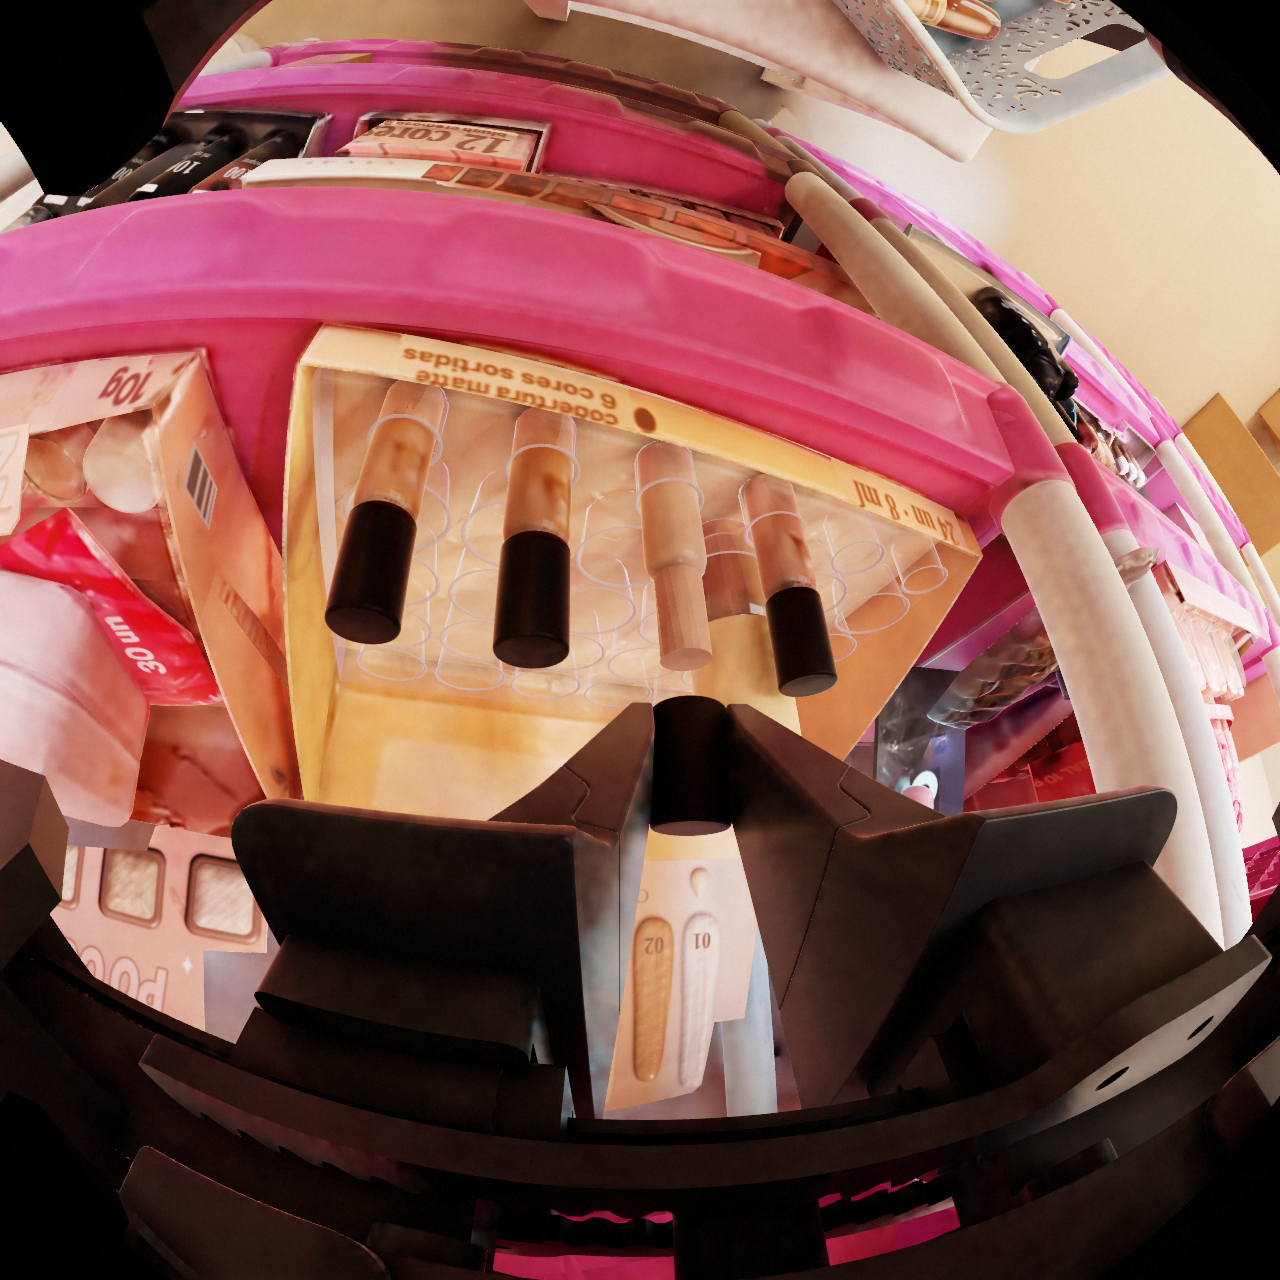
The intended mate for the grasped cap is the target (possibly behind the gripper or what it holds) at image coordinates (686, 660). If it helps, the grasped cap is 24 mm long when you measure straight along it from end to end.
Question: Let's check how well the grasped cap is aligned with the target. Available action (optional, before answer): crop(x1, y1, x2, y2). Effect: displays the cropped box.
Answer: crop(460, 510, 810, 860)
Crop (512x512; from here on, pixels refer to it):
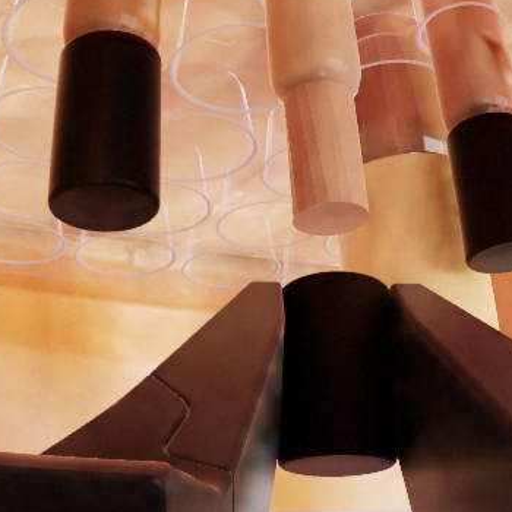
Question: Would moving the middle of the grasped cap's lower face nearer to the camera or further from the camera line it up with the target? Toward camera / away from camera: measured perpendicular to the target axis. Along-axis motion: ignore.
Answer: further
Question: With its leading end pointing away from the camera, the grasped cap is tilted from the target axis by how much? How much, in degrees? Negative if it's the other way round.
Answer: 3
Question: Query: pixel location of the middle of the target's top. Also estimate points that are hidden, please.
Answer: [330, 219]
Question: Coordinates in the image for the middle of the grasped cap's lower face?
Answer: [334, 292]
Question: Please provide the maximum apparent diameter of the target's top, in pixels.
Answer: 77 px
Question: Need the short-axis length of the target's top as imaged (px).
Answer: 33 px
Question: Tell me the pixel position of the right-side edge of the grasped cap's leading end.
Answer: [389, 289]
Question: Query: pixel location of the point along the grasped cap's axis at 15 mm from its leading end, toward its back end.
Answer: [337, 400]
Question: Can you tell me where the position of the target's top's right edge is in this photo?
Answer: [369, 215]
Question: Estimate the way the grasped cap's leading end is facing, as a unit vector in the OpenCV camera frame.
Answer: [0.01, -0.86, 0.51]
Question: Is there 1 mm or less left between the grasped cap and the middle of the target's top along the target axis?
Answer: no
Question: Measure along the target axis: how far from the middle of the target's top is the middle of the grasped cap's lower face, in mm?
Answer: 12.2 mm
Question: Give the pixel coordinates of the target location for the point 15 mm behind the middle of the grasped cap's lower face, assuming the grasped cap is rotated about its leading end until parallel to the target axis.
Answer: [345, 401]
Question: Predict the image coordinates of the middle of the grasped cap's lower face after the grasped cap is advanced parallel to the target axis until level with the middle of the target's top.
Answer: [326, 210]
